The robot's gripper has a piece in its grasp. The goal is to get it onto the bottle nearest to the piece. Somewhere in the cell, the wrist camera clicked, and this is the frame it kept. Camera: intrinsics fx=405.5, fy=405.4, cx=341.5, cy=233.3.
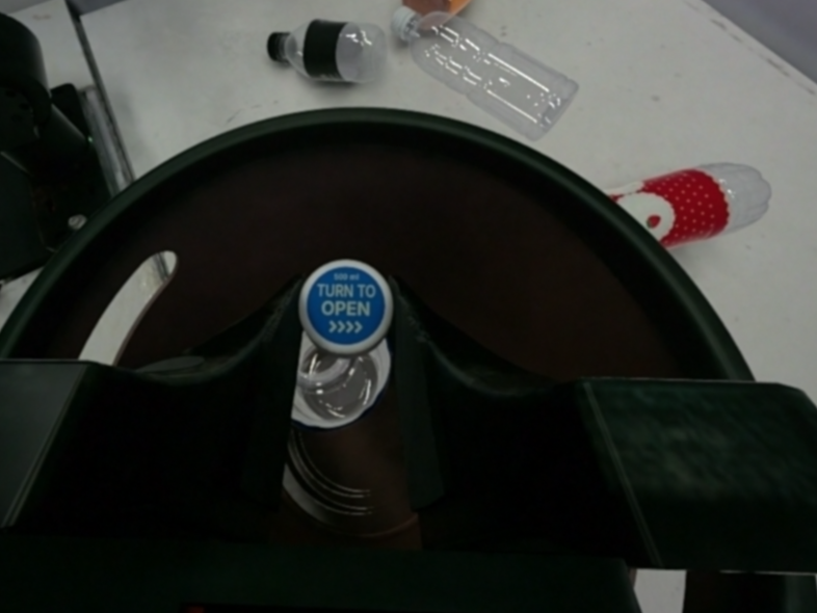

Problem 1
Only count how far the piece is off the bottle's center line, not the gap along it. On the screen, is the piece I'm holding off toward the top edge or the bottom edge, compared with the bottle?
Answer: top
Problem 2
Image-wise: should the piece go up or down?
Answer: Down
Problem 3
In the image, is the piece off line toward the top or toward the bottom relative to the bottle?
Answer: Toward the top
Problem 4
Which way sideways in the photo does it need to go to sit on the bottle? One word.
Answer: left
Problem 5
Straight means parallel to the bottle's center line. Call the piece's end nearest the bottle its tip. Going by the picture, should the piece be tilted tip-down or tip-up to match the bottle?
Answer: tip-down
